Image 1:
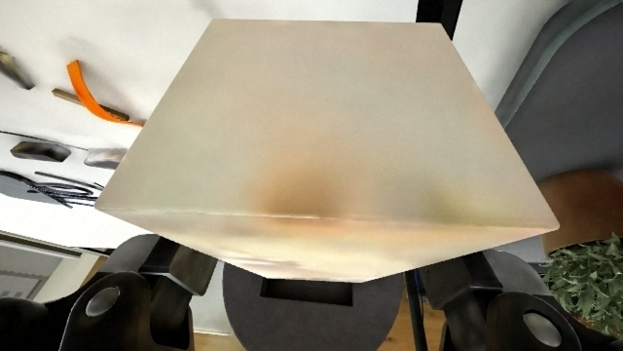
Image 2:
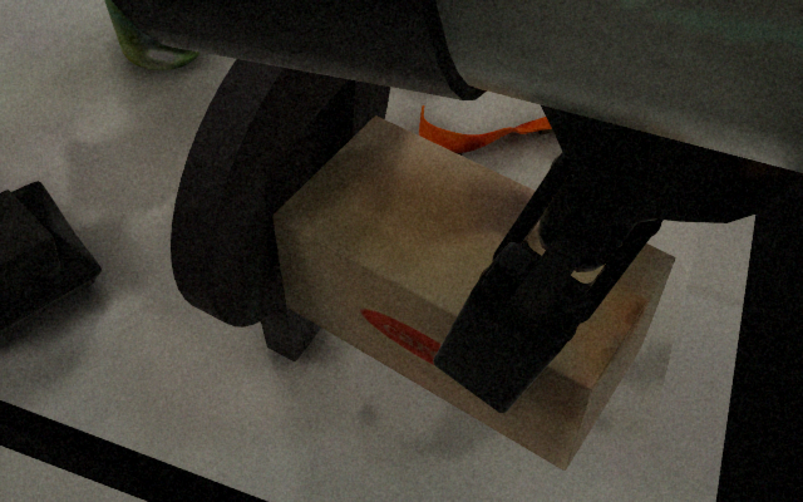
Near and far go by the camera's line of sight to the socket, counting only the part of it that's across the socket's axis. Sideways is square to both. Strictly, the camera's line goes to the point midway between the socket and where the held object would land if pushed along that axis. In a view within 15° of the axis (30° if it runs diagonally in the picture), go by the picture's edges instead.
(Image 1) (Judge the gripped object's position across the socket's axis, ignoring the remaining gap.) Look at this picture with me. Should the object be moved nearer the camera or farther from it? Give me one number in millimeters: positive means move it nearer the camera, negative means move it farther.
+8.7 mm
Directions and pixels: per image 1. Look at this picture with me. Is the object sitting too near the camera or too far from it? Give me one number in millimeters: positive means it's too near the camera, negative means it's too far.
-8.7 mm
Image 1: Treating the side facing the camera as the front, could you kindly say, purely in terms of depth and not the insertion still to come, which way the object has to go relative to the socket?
Toward the front
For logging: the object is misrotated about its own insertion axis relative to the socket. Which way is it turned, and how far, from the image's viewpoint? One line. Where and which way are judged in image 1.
counterclockwise 3 degrees
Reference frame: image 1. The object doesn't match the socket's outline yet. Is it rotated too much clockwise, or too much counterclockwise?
It's rotated too much counterclockwise.
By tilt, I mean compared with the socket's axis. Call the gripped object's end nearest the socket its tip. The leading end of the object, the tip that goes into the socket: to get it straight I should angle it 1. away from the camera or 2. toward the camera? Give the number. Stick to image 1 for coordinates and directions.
2
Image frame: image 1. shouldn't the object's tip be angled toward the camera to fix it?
yes
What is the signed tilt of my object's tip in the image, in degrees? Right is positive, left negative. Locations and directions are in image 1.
-4°
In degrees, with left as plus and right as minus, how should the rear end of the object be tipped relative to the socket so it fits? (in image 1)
+4°
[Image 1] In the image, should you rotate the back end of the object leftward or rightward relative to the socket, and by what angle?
Leftward, 4°
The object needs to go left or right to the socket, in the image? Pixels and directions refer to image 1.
Left
